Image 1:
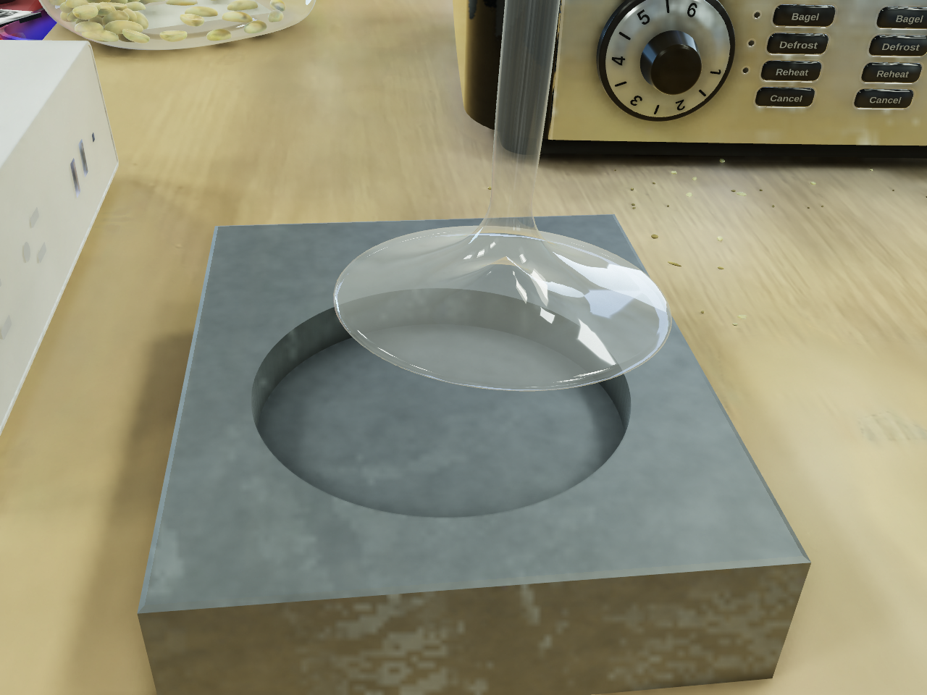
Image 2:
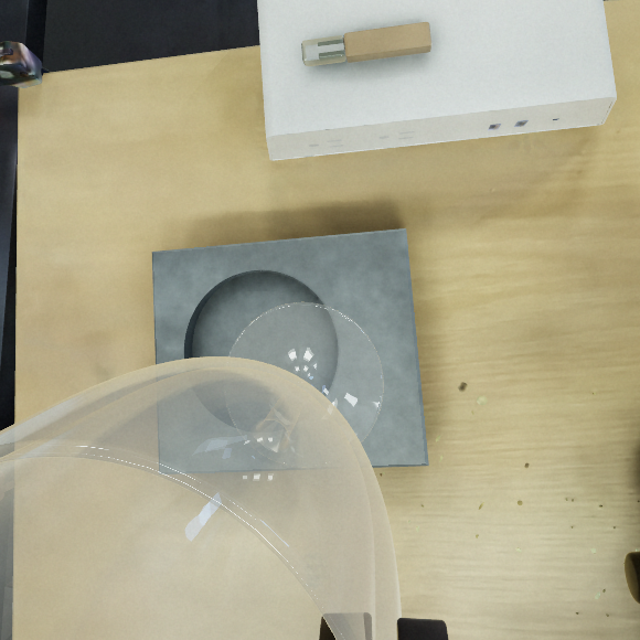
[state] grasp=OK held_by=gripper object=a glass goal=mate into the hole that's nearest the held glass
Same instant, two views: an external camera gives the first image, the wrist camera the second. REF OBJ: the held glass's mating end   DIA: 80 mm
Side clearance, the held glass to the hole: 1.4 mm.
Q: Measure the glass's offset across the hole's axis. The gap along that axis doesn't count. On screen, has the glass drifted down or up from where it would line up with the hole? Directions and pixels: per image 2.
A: Down
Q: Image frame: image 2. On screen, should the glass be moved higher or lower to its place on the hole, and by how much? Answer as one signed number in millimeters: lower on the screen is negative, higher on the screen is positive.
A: +14.8 mm
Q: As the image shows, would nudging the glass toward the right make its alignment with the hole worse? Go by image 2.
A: Yes
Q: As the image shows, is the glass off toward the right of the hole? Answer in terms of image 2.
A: Yes
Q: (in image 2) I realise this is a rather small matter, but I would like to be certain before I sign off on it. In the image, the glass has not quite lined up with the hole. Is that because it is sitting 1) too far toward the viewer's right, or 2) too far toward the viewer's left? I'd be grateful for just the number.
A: 1
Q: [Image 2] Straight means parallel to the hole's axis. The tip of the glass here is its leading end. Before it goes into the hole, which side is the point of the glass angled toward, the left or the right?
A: It's angled toward the left.
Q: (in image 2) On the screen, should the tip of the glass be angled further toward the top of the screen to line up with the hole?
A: No
